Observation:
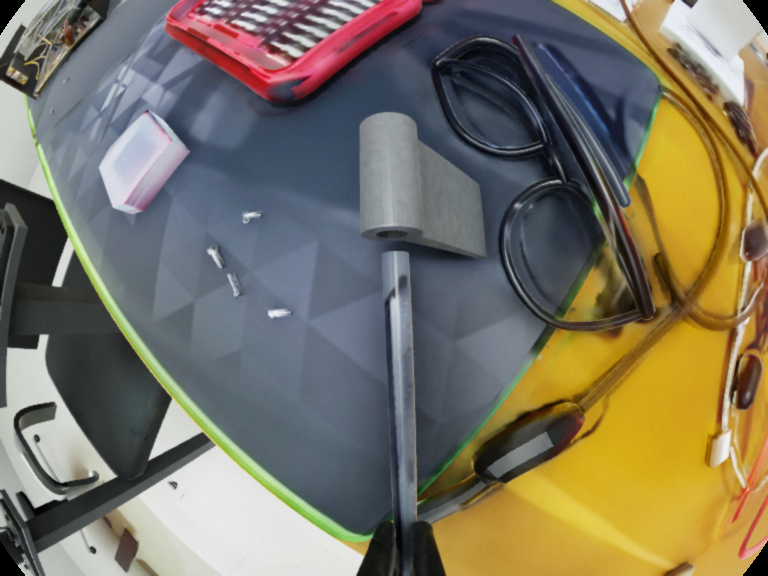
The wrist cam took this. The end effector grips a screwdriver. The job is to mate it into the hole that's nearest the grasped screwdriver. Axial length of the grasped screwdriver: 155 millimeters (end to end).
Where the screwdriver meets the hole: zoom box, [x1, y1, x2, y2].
[310, 180, 480, 350]
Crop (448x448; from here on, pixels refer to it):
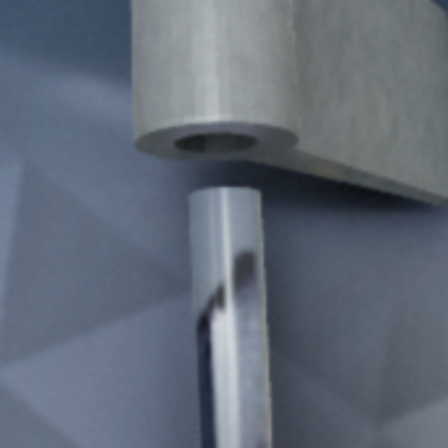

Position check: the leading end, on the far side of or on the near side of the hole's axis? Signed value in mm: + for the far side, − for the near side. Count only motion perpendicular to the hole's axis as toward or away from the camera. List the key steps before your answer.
Leading end at (224, 193), hole at (216, 143)
Gap along the axis ≈ 3.6 mm
Pushed straight in, it lands at (223, 159)
Its miss has a component of 15.8 px to the far side
Scale that way ≈ 2.36 px/mm
Offset = 15.8 / 2.36 = 6.7 mm
So: 6.7

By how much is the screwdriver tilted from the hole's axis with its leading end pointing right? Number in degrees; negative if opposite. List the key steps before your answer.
Leading end at (224, 193)
10 mm back along its center line: (229, 293)
If it were straight, that would be at (227, 293)
The difference has a component of 1.6 px right
At about 10.1 px/mm, that's 1.6 / 10.1 = 0.2 mm
Its rear end leans asin(0.2 / 10) = 1° that way, so its leading end points left
So: -1

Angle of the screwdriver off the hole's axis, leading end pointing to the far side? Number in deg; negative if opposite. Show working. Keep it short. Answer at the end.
If it were straight, the screwdriver would be seen about 80° from end-on
It's seen about 79° from end-on
Its rear end leans 80 - 79 = 1° to the near side, so its leading end points to the far side
So: 1

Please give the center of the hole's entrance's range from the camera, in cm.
7.8 cm

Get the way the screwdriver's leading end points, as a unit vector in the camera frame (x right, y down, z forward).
[-0.04, -1.00, 0.08]
